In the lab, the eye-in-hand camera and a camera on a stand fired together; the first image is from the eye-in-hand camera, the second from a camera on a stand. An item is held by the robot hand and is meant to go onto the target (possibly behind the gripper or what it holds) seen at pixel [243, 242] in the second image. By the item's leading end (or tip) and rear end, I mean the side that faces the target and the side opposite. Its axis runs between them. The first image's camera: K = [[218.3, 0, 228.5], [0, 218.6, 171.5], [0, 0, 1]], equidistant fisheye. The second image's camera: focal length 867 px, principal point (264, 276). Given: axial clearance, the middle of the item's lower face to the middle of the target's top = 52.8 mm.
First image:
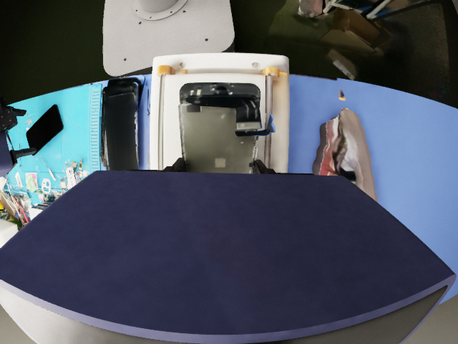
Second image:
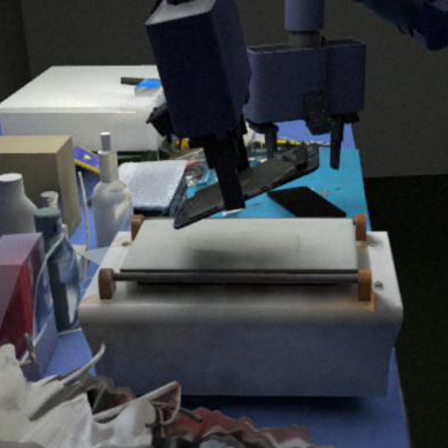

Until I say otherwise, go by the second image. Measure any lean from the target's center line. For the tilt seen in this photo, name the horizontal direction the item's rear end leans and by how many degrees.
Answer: Left, 24.6°
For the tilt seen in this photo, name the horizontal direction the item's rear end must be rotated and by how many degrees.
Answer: Right, 24.6°
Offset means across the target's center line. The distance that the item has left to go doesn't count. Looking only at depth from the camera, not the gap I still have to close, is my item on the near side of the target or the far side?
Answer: It's on the near side.
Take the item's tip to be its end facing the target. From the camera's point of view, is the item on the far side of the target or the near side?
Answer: The near side
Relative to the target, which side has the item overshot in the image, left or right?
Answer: Right
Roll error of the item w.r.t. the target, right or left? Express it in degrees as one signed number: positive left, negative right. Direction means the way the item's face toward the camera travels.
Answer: 0.5
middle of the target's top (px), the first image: (212, 160)
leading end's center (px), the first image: (219, 160)
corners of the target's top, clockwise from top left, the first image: (164, 74), (265, 73), (259, 242), (167, 238)
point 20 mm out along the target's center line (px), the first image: (210, 162)
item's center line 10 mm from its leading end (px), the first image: (219, 166)
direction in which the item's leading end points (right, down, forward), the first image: [-0.03, -0.55, 0.83]
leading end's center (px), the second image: (247, 187)
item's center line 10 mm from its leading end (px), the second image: (241, 177)
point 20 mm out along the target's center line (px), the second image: (242, 220)
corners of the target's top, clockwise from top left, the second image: (143, 218), (353, 218), (360, 269), (118, 269)
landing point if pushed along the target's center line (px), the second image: (249, 246)
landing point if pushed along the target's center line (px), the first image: (222, 155)
